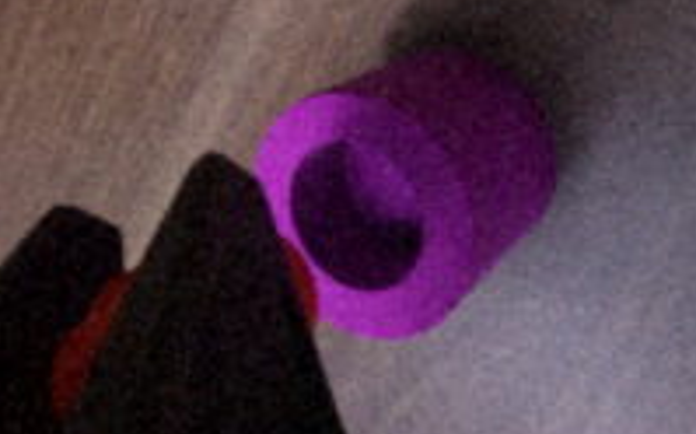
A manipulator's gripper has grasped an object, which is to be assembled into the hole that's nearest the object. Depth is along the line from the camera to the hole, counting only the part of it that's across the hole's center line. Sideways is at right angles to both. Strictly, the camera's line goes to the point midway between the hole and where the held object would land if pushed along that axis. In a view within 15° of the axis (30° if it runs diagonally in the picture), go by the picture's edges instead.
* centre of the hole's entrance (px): (353, 215)
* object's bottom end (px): (253, 296)
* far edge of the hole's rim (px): (303, 248)
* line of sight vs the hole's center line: 35.1°
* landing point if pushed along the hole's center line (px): (348, 231)

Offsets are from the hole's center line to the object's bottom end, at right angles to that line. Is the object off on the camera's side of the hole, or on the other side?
the other side

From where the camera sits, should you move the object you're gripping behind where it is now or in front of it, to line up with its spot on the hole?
In front

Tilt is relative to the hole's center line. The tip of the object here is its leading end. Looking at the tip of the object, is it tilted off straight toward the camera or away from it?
Away

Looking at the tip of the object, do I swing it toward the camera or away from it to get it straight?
Toward
